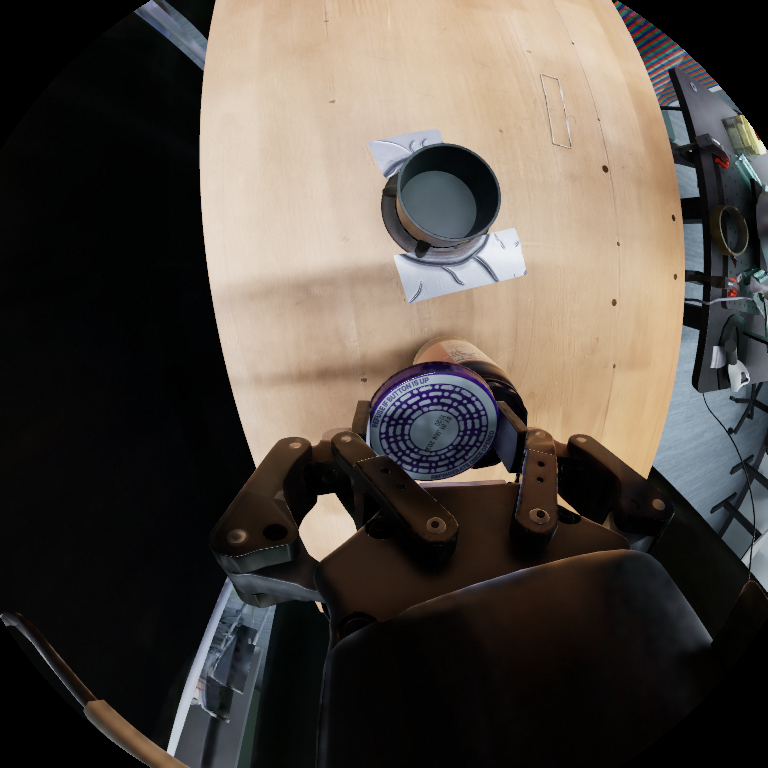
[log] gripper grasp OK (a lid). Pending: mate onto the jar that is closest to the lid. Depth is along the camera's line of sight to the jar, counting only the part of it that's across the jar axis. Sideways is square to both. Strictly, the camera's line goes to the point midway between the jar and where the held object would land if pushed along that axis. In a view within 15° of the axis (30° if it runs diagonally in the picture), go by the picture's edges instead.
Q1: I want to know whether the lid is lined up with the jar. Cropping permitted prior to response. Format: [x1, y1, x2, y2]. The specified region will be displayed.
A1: [260, 190, 620, 550]
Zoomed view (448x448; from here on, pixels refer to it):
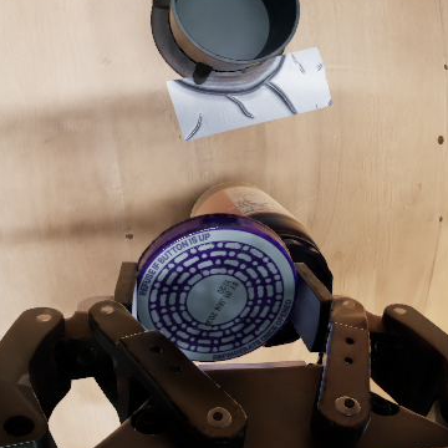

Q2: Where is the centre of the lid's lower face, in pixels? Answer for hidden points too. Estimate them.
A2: (214,289)

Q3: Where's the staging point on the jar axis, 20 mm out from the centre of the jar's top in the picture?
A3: (293,319)

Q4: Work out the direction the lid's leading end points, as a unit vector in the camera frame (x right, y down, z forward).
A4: [0.00, -0.45, 0.89]

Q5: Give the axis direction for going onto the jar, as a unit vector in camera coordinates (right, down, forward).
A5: [-0.01, -0.34, 0.94]

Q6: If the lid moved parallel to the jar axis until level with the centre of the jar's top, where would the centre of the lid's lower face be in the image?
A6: (206,263)

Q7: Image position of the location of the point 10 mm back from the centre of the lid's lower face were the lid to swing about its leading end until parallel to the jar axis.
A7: (218,300)

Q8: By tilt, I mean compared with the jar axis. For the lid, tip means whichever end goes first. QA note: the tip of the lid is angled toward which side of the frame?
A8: Right

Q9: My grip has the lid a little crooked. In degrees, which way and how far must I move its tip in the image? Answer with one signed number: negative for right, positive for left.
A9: 3.5°

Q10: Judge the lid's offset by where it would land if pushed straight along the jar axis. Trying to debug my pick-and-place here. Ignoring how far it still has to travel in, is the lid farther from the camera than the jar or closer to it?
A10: Closer

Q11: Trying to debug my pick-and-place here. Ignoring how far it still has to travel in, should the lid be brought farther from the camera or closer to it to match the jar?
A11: Farther

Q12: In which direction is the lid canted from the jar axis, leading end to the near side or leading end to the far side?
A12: Near side

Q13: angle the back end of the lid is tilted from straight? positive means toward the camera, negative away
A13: -6.0°
